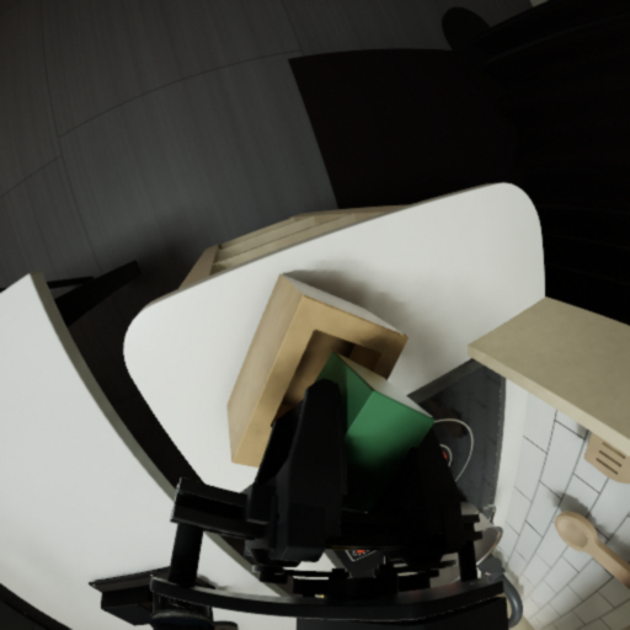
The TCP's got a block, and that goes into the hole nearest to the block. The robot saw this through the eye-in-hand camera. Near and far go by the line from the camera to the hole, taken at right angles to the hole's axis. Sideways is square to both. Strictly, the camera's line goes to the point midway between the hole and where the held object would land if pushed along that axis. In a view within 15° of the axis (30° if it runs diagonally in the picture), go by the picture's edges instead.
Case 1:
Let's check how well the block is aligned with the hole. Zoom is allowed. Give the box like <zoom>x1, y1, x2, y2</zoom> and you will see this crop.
<zoom>200, 270, 420, 490</zoom>
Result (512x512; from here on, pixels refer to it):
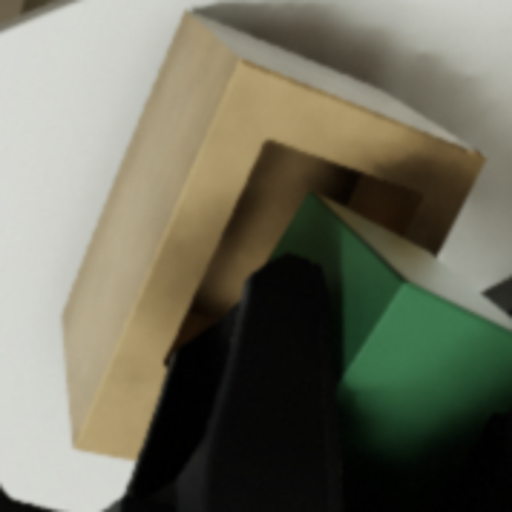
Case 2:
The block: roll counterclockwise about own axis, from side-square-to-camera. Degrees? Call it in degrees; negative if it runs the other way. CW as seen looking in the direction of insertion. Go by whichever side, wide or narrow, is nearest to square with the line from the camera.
28
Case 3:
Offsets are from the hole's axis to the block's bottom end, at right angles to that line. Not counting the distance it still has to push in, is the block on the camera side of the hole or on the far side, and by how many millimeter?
On the far side, 4.8 mm.
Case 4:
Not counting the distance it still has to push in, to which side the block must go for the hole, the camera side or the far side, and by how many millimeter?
To the camera side, 4.8 mm.
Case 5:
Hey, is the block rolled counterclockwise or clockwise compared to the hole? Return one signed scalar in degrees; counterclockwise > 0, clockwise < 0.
-8
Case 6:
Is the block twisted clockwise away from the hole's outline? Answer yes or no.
Yes
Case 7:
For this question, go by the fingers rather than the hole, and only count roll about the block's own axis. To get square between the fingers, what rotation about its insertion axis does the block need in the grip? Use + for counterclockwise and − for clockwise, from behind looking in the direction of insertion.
7°
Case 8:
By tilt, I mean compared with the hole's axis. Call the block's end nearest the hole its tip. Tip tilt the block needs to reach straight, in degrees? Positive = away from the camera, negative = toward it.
-7°
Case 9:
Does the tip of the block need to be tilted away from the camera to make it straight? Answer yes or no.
no
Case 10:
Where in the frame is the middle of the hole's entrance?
(294, 282)
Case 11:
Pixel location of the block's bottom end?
(312, 318)
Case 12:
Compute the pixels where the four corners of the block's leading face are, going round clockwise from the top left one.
(308, 188), (430, 251), (315, 428), (190, 381)
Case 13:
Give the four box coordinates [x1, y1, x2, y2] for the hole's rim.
[161, 137, 425, 397]
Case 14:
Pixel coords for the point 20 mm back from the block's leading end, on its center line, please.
(353, 376)
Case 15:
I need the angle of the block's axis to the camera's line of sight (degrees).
31
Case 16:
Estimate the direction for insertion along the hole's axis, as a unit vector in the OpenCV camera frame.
[-0.28, -0.28, 0.92]
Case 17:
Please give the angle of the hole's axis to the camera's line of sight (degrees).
35
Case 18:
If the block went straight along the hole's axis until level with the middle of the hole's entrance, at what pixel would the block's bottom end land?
(303, 303)
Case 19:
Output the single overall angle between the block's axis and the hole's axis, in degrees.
7
